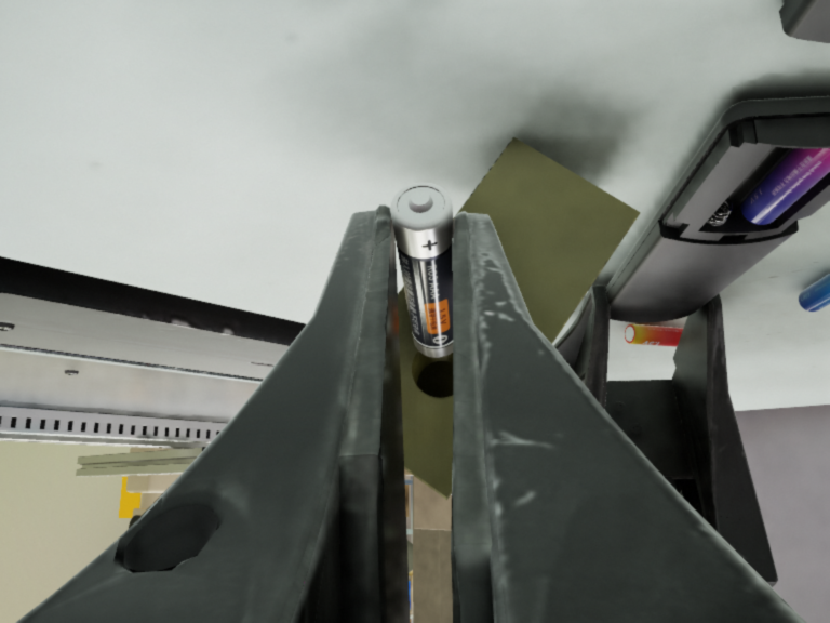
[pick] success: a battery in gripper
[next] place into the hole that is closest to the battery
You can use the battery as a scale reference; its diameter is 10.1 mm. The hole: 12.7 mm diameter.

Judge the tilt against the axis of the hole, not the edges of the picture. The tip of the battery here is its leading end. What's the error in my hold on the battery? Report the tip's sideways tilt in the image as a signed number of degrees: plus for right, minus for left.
2.3°
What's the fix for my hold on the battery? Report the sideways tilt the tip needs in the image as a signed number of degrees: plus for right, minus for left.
-2.3°
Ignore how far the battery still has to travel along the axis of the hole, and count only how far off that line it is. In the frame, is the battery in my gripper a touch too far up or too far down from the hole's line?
up
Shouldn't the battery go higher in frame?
No
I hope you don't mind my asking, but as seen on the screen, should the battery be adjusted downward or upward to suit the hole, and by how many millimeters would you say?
Downward, 6 mm
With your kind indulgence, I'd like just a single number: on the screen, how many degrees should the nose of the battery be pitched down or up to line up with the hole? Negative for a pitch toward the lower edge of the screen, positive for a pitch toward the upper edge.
+18.4°
